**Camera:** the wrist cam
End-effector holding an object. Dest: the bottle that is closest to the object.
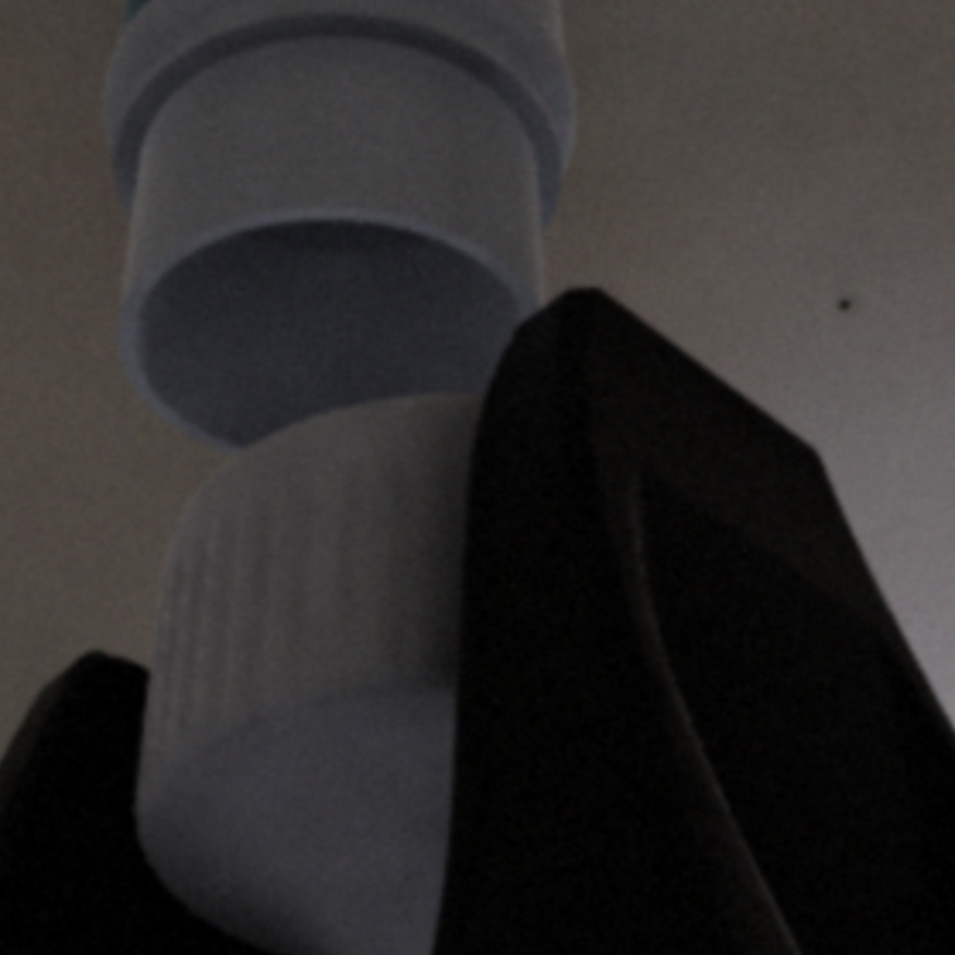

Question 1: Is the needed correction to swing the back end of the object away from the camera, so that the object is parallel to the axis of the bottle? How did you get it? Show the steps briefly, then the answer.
Leading end at (453, 578)
10 mm back along its center line: (455, 721)
If it were straight, that would be at (457, 728)
The difference has a component of 6.4 px toward the camera
At about 7.8 px/mm, that's 6.4 / 7.8 = 0.8 mm
Its back end leans asin(0.8 / 10) = 5° that way, so its leading end points away from the camera
Answer: yes
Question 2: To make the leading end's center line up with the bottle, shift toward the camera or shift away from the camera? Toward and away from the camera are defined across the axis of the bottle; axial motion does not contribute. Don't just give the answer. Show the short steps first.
Leading end at (453, 578), bottle at (333, 351)
Gap along the axis ≈ 21.2 mm
Pushed straight on, it lands at (448, 313)
Its miss has a component of 38.5 px toward the camera
Scale that way ≈ 8.74 px/mm
Offset = 38.5 / 8.74 = 4.4 mm
Answer: away
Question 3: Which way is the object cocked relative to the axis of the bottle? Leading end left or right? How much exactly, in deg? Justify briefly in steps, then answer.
Leading end at (453, 578)
10 mm back along its center line: (455, 721)
If it were straight, that would be at (457, 728)
The difference has a component of 1.8 px left
At about 17.09 px/mm, that's 1.8 / 17.09 = 0.1 mm
Its back end leans asin(0.1 / 10) = 1° that way, so its leading end points right
Answer: right, 1 degree
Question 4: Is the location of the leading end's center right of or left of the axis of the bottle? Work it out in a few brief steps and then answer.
Leading end at (453, 578), bottle at (333, 351)
Gap along the axis ≈ 21.2 mm
Pushed straight on, it lands at (448, 313)
Its miss has a component of 114.5 px right
Scale that way ≈ 14.09 px/mm
Offset = 114.5 / 14.09 = 8.1 mm
Answer: right
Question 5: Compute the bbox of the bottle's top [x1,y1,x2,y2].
[118, 207, 547, 471]
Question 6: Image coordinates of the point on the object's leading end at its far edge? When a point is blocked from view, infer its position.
(446, 729)
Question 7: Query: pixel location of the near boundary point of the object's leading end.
(463, 388)
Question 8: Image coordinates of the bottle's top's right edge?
(548, 352)
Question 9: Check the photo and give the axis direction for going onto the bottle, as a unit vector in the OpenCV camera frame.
[-0.02, -0.75, 0.66]
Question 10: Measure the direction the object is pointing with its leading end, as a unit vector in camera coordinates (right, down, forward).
[-0.01, -0.70, 0.72]
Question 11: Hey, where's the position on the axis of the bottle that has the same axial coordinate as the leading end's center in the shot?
(324, 614)
